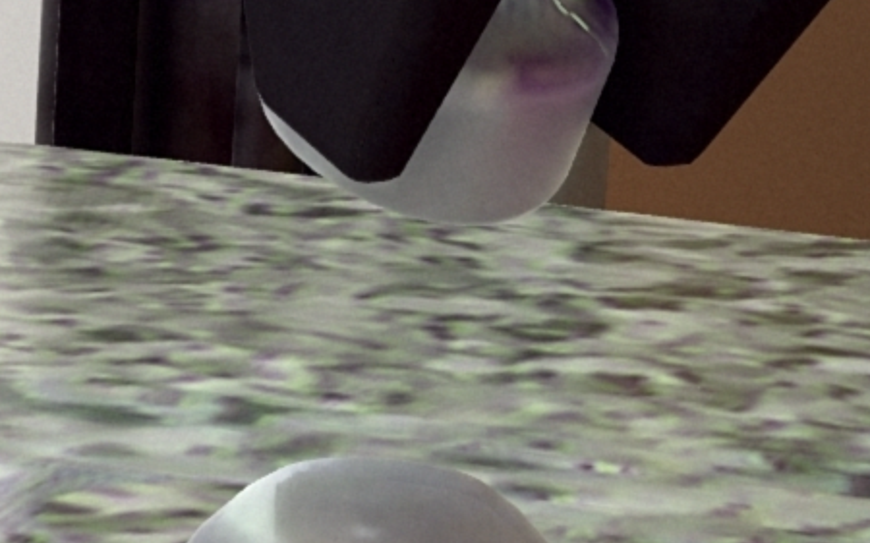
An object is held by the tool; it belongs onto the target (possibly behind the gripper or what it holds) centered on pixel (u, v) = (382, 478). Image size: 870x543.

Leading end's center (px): (408,126)
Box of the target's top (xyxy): [263, 447, 502, 511]
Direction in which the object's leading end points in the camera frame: [-0.26, 0.74, 0.62]
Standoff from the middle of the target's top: 0.0255 m
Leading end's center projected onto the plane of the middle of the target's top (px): (382,479)

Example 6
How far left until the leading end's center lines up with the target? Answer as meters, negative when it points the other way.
0.0000

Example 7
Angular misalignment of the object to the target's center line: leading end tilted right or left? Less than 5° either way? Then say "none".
Left

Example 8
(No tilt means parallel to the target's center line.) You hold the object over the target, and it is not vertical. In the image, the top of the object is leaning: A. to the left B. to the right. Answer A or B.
B

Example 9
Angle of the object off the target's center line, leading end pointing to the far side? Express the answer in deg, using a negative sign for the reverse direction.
25

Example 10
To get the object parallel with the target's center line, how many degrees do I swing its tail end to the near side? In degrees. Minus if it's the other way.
-25
